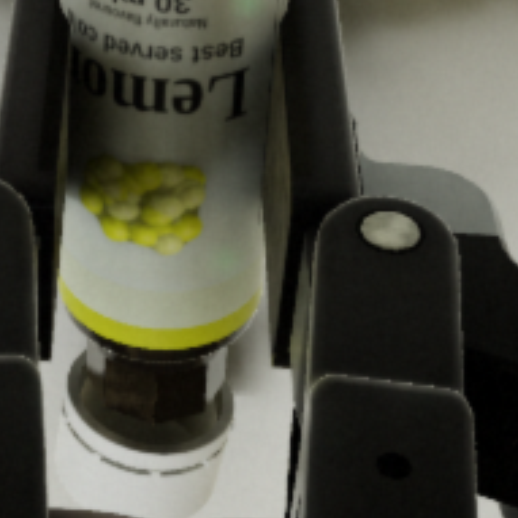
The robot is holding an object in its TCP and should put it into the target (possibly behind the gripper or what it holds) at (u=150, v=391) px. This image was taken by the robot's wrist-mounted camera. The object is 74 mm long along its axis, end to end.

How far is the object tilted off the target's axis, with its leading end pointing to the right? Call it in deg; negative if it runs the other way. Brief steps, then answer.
Leading end at (155, 374)
50 mm back along its center line: (171, 23)
If it were straight, that would be at (226, 28)
The difference has a component of 54.4 px to the left
At about 9.58 px/mm, that's 54.4 / 9.58 = 5.7 mm
Its rear end leans asin(5.7 / 50) = 7° that way, so its leading end points to the right
Final answer: 7

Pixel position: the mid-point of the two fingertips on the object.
(169, 52)

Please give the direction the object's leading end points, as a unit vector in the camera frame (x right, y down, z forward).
[0.01, 0.83, 0.55]

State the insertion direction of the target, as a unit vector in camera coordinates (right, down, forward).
[-0.11, 0.82, 0.56]

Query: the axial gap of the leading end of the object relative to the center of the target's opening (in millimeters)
2.4

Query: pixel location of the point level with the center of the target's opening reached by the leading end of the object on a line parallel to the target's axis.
(152, 388)

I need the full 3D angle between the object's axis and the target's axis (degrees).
7
